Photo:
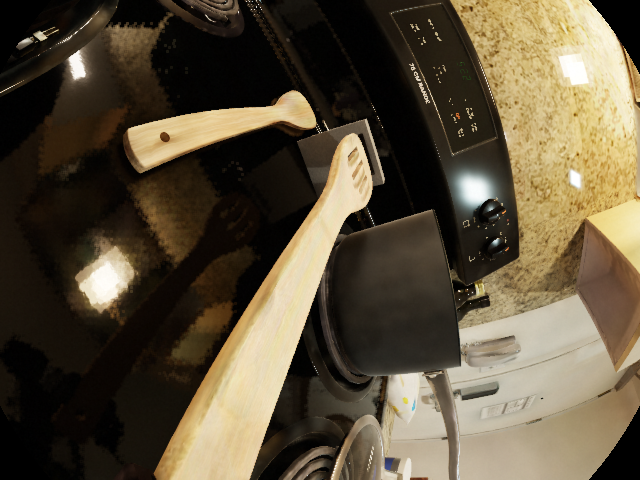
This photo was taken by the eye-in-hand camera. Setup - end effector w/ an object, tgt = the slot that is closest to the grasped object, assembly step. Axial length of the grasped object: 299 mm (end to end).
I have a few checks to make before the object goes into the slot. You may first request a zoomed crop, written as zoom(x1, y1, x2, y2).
zoom(250, 80, 410, 240)
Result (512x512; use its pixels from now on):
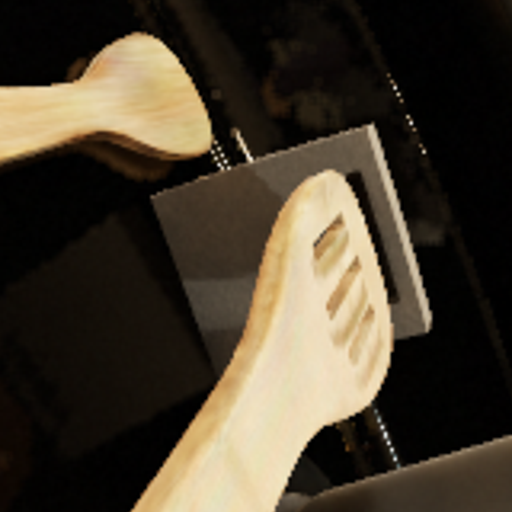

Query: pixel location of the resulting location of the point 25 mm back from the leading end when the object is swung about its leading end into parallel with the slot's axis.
[352, 260]

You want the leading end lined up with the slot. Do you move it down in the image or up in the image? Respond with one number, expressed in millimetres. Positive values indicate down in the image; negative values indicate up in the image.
2.4

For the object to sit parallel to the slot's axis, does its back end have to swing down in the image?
no

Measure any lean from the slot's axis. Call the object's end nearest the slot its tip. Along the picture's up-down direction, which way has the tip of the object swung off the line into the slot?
Upward

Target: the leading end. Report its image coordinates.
[363, 244]

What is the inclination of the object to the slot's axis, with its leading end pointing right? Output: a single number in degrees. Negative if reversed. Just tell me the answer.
0

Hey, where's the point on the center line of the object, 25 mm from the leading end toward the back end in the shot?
[352, 267]

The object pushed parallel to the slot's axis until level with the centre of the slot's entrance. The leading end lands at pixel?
[370, 233]

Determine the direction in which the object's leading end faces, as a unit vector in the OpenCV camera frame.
[0.28, -0.55, 0.78]

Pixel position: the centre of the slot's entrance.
[367, 240]

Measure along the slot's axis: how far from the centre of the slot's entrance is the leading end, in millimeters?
Unclear when looking along the axis: about 0 to 27 mm. A side view would settle it.
